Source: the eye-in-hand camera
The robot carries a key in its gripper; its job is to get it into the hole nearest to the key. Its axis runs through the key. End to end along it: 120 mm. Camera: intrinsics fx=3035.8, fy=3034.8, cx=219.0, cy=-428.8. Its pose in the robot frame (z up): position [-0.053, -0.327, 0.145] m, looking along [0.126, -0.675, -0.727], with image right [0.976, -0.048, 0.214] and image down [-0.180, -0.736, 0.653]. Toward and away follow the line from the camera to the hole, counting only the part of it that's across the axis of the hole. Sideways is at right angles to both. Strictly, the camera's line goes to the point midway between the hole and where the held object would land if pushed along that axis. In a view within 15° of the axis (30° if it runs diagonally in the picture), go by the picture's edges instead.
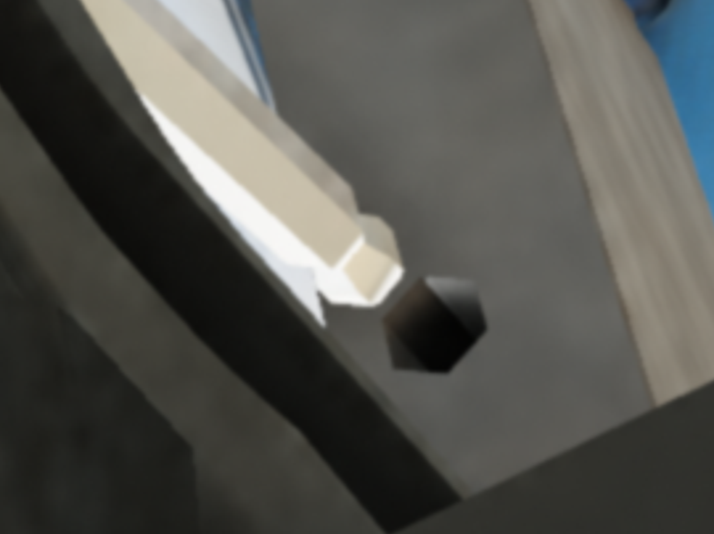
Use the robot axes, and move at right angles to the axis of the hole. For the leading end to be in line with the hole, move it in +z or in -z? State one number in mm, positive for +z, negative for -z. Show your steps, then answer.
Move right ≈ 0.8 mm, along [0.85, 0.38, -0.36]
Move away from the camera ≈ 4.6 mm, along [-0.33, -0.14, -0.93]
z: 0.8 × -0.36 + 4.6 × -0.93 = -4.6 mm
Answer: -4.6
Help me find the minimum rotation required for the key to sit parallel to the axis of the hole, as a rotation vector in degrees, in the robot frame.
[-4, -2, -1]
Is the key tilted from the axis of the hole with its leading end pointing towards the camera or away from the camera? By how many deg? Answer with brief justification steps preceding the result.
If it were straight, the key would be seen about 36° from end-on
It's seen about 33° from end-on
Its tail end leans 36 - 33 = 3° towards the camera, so its leading end points away from the camera
Answer: away, 3°
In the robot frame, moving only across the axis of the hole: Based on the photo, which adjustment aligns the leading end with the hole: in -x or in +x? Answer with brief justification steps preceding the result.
Move right ≈ 0.8 mm, along [0.85, 0.38, -0.36]
Move away from the camera ≈ 4.6 mm, along [-0.33, -0.14, -0.93]
x: 0.8 × 0.85 + 4.6 × -0.33 = -0.8 mm
Answer: -x
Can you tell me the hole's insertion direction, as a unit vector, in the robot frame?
[0.40, -0.92, 0.00]
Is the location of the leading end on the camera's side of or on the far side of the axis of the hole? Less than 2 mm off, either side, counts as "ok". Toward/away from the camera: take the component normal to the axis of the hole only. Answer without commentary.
camera's side
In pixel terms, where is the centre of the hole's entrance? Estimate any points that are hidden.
(433, 324)
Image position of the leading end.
(372, 275)
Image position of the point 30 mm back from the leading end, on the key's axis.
(138, 57)
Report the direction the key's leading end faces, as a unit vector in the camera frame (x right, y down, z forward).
[0.44, 0.54, 0.72]
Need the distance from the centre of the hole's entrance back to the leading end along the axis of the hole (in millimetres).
14.4 mm
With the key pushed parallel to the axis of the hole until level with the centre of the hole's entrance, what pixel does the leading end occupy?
(466, 379)
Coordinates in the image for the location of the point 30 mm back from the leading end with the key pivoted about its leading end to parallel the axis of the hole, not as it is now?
(138, 17)
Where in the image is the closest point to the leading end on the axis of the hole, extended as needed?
(339, 219)
